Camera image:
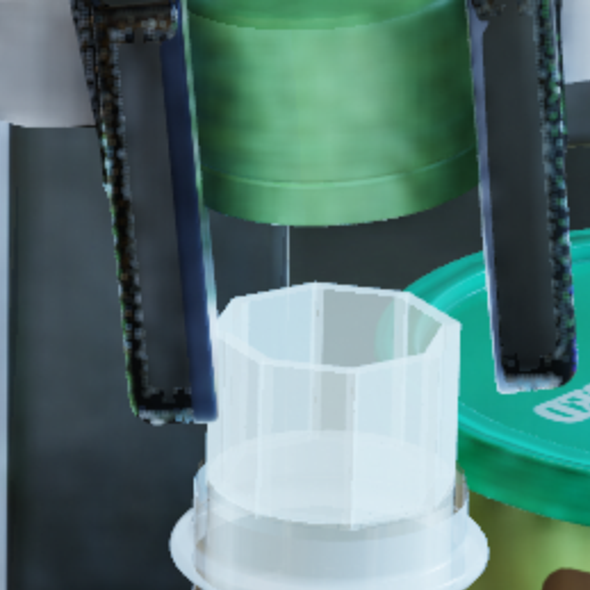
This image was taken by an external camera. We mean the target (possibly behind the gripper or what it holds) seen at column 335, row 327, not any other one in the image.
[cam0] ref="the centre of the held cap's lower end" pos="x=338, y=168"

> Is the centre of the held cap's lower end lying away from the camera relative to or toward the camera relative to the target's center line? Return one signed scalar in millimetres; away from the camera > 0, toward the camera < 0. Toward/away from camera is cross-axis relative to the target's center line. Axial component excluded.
3.9
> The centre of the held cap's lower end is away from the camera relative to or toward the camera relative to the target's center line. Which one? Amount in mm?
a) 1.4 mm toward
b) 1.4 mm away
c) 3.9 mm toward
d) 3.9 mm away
d
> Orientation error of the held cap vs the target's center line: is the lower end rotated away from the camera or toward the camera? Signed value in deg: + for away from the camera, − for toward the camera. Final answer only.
1
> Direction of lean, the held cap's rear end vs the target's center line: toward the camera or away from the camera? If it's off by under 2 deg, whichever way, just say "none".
none
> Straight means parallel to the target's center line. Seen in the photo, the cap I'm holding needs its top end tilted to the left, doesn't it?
No
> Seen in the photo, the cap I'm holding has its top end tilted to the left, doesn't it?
Yes
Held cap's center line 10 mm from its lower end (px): x=329, y=53
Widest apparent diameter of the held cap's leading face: 315 px
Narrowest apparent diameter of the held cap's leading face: 113 px
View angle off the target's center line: 69 deg
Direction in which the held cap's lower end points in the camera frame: [0.07, 0.91, 0.40]
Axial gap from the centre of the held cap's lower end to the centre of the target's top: 12.5 mm
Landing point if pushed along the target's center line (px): x=334, y=310
